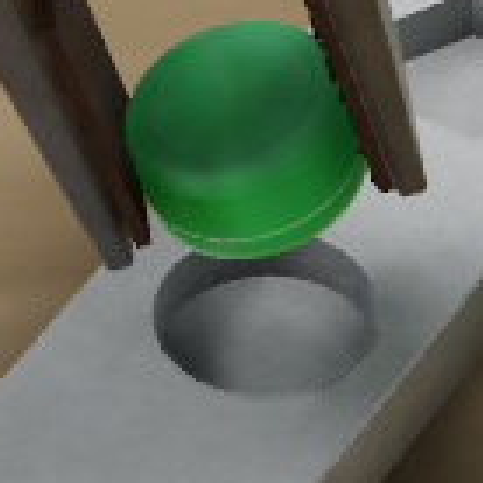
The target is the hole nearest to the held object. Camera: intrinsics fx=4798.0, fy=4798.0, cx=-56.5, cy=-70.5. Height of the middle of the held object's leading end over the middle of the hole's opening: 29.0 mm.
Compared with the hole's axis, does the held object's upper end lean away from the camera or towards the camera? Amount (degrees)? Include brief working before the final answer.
Leading end at (261, 173)
10 mm back along its center line: (240, 123)
If it were straight, that would be at (258, 119)
The difference has a component of 1.7 px towards the camera
At about 5.43 px/mm, that's 1.7 / 5.43 = 0.3 mm
Its upper end leans asin(0.3 / 10) = 2° that way, so its leading end points away from the camera
=> 2° towards
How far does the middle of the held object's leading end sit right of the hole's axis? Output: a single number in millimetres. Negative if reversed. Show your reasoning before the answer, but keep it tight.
Leading end at (261, 173), hole at (265, 311)
Gap along the axis ≈ 29.0 mm
Pushed straight in, it lands at (267, 325)
Its miss has a component of 1.7 px right
Scale that way ≈ 7.41 px/mm
Offset = 1.7 / 7.41 = 0.2 mm
=> 0.2
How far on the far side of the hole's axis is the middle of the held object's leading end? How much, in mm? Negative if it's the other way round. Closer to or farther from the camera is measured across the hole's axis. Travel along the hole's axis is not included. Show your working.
Leading end at (261, 173), hole at (265, 311)
Gap along the axis ≈ 29.0 mm
Pushed straight in, it lands at (267, 325)
Its miss has a component of 14.1 px towards the camera
Scale that way ≈ 5.43 px/mm
Offset = 14.1 / 5.43 = 2.6 mm
=> -2.6
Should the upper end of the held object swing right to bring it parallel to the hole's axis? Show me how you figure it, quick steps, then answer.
Leading end at (261, 173)
10 mm back along its center line: (240, 123)
If it were straight, that would be at (258, 119)
The difference has a component of 18.1 px left
At about 7.73 px/mm, that's 18.1 / 7.73 = 2.3 mm
Its upper end leans asin(2.3 / 10) = 13° that way, so its leading end points right
=> Yes
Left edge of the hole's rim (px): (152, 315)
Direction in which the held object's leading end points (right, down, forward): [0.31, 0.69, 0.66]
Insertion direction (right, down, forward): [0.08, 0.74, 0.67]
